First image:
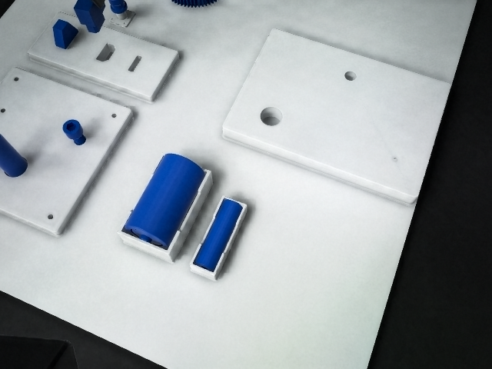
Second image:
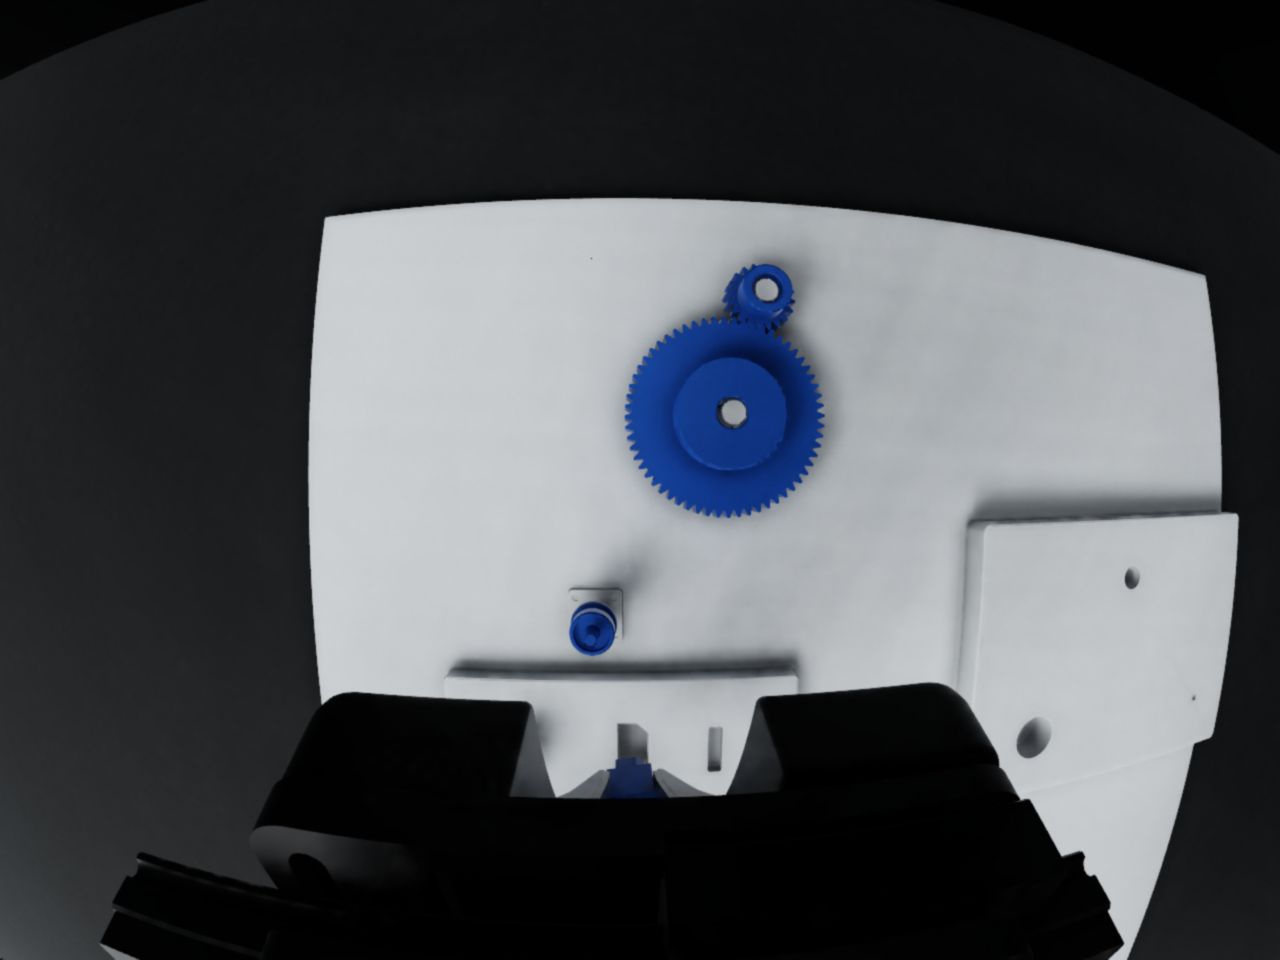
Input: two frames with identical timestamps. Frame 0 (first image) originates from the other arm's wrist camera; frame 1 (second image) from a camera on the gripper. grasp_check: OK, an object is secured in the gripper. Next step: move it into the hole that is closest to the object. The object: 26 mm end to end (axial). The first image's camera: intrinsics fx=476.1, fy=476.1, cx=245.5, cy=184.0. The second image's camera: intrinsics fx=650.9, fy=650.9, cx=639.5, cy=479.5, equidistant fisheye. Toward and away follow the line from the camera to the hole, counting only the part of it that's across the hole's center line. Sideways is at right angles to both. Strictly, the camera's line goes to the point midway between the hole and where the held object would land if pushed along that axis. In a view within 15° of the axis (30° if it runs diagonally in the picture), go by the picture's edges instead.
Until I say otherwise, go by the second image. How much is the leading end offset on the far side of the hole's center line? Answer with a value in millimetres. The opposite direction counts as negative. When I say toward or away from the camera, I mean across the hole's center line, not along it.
-2.4

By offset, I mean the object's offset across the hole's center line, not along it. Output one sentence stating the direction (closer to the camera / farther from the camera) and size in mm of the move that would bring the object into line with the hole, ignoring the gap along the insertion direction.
Move it 2.4 mm farther from the camera.
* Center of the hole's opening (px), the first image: (106,52)
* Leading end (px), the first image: (97,24)
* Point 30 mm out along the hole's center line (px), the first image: (95,26)
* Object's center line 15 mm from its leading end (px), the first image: (91,10)
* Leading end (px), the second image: (633,782)
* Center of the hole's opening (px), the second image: (633,749)
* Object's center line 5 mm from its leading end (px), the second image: (634,790)
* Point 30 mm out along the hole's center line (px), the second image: (634,790)
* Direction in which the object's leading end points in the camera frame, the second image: [-0.03, -0.01, 1.00]
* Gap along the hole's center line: 29.7 mm
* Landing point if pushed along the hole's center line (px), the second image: (632,742)
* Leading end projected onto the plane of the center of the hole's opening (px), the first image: (108,50)

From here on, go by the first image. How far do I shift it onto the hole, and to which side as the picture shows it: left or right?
1.6 mm to the left

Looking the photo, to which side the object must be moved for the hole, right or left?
Left
